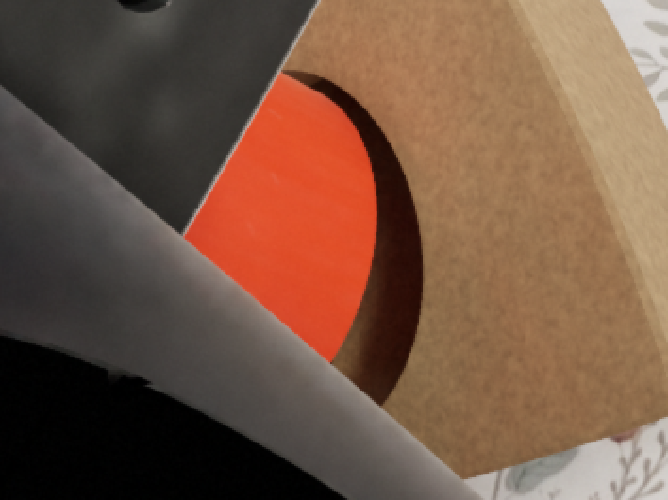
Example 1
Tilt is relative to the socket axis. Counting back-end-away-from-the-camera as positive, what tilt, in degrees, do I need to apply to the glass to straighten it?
7 degrees

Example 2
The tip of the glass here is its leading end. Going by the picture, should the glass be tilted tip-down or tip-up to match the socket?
tip-up

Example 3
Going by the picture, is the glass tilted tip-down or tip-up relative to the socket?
tip-down

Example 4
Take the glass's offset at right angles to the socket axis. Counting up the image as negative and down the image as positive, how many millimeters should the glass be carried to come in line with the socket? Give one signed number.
+1 mm
